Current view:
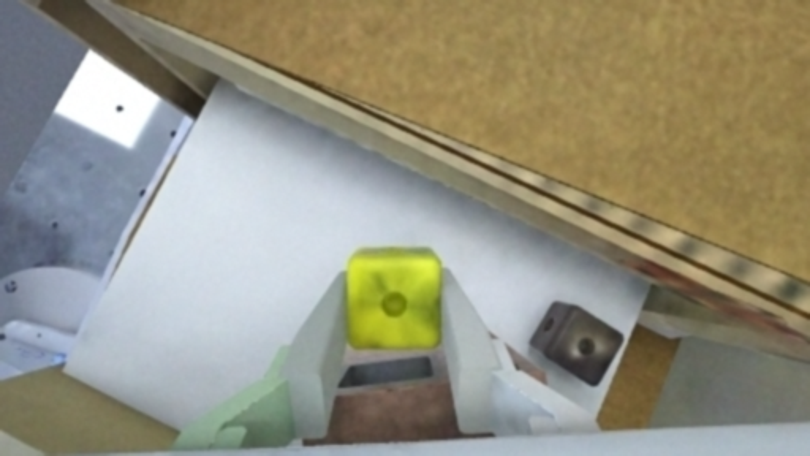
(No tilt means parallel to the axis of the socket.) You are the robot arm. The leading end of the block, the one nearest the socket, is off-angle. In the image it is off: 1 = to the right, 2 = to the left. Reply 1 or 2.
2
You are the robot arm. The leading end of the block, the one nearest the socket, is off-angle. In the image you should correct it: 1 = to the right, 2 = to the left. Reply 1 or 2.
1
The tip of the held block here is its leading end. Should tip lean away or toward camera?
toward
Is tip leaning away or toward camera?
away
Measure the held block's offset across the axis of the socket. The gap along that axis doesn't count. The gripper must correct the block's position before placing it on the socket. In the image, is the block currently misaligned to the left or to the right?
To the right
